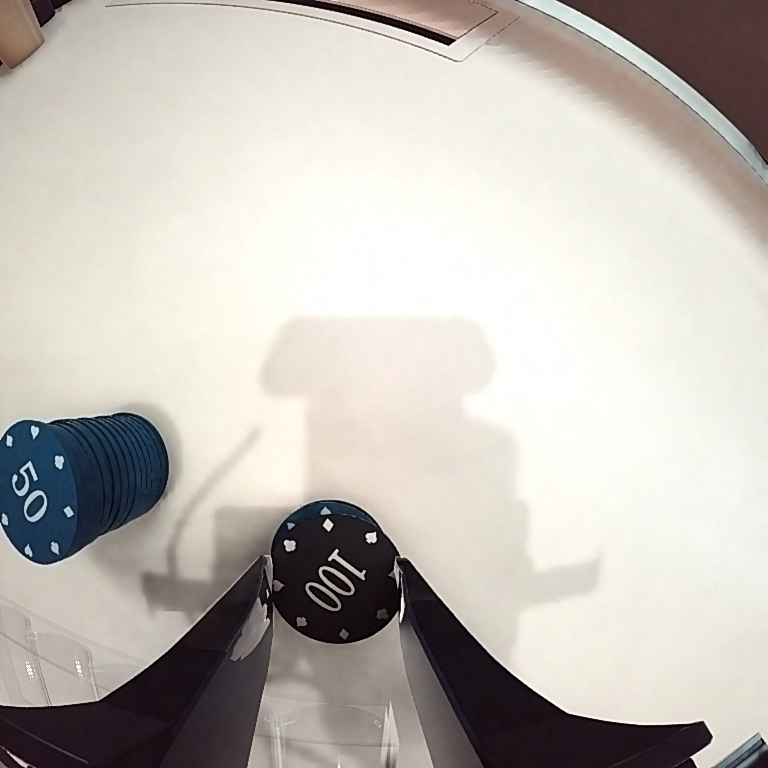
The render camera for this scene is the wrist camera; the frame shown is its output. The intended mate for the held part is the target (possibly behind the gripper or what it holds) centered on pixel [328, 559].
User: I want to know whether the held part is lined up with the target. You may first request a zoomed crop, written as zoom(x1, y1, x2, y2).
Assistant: zoom(220, 420, 470, 670)
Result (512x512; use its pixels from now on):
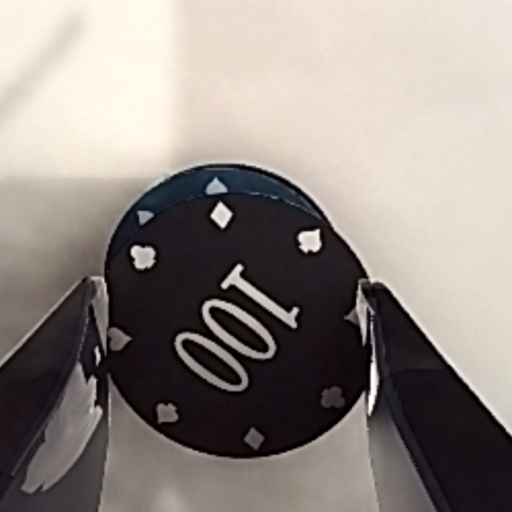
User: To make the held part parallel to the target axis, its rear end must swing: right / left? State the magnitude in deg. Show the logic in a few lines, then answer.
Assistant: Leading end at (238, 326)
10 mm back along its center line: (233, 342)
If it were straight, that would be at (234, 352)
The difference has a component of 2.5 px left
At about 8.0 px/mm, that's 2.5 / 8.0 = 0.3 mm
Its rear end leans asin(0.3 / 10) = 2° that way, so its leading end points right
Answer: Right, 2°
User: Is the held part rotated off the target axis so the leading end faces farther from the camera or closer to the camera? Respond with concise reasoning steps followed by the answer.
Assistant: Leading end at (238, 326)
10 mm back along its center line: (233, 342)
If it were straight, that would be at (234, 352)
The difference has a component of 9.0 px closer to the camera
At about 7.06 px/mm, that's 9.0 / 7.06 = 1.3 mm
Its rear end leans asin(1.3 / 10) = 7° that way, so its leading end points farther from the camera
Answer: Farther
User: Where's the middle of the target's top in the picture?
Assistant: (222, 286)
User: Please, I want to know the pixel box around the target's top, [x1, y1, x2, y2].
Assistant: [104, 169, 344, 393]
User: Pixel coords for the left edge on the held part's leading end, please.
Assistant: (104, 293)
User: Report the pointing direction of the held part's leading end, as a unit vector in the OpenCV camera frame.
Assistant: [-0.06, 0.29, 0.95]
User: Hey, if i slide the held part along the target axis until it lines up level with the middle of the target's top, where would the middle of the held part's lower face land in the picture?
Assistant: (244, 290)
